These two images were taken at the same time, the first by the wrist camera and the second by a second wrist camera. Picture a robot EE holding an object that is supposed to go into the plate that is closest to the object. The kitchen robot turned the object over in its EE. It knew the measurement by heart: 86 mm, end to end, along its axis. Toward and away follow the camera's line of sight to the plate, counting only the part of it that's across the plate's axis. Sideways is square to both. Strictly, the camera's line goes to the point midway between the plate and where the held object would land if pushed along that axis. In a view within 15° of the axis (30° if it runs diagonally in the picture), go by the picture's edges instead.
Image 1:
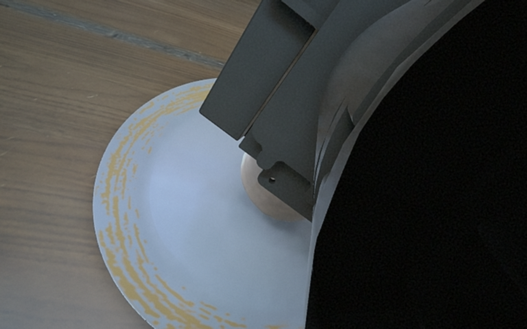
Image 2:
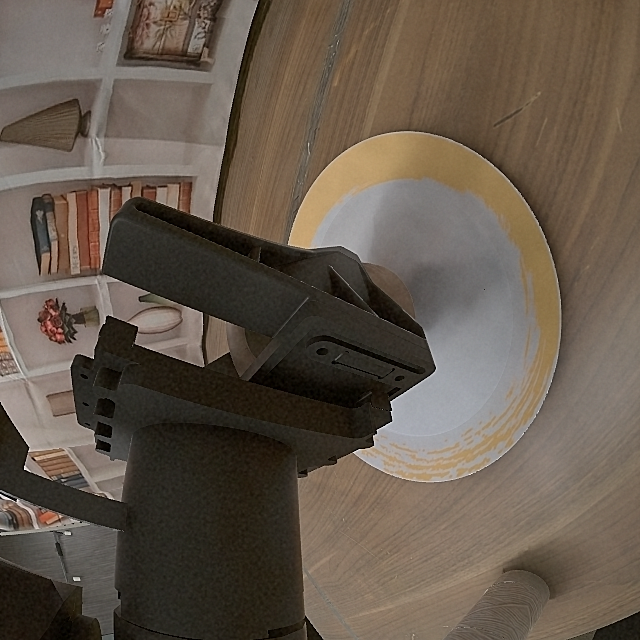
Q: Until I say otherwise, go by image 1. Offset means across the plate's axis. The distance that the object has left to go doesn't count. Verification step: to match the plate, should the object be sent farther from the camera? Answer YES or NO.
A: YES

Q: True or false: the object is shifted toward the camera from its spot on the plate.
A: True

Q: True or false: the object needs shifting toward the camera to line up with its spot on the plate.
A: False

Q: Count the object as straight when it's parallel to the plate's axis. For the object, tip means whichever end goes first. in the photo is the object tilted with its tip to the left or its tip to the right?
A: left

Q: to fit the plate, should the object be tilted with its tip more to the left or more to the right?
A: right

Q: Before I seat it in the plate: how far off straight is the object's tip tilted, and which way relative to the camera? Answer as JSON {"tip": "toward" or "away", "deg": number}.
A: {"tip": "away", "deg": 3}

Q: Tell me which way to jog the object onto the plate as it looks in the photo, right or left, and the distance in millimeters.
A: Left, 9.3 millimeters

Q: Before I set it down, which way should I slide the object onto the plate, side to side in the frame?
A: Left

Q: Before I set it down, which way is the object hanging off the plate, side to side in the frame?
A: Right
